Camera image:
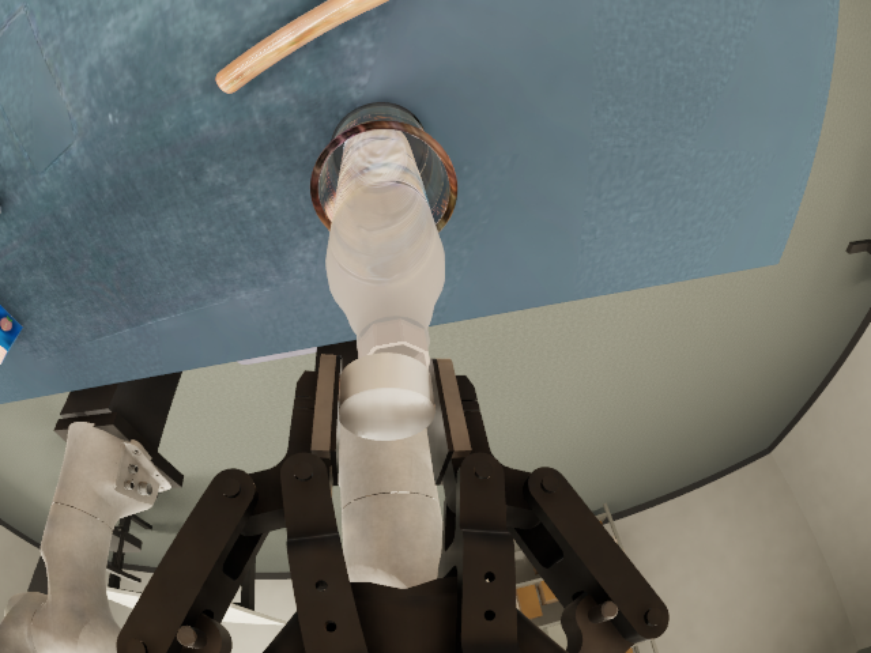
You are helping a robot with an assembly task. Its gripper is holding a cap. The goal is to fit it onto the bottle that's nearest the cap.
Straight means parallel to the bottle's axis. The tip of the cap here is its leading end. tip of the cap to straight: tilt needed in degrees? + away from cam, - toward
+3°
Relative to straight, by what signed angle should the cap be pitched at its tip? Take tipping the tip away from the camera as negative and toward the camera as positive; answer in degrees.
-3°
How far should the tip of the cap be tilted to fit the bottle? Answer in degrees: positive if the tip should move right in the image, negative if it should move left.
-2°
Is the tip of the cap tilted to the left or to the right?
The tip is tilted to the right.
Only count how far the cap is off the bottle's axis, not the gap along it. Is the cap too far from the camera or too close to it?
Too far from the camera, by 2 mm.
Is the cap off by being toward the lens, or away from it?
Away from the lens, 2 mm.
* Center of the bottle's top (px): (395, 367)
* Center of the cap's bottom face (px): (385, 383)
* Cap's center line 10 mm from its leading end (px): (386, 408)
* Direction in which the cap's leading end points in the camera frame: [-0.11, -0.71, 0.70]
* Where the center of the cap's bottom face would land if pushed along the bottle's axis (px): (384, 373)
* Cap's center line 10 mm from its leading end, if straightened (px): (387, 407)
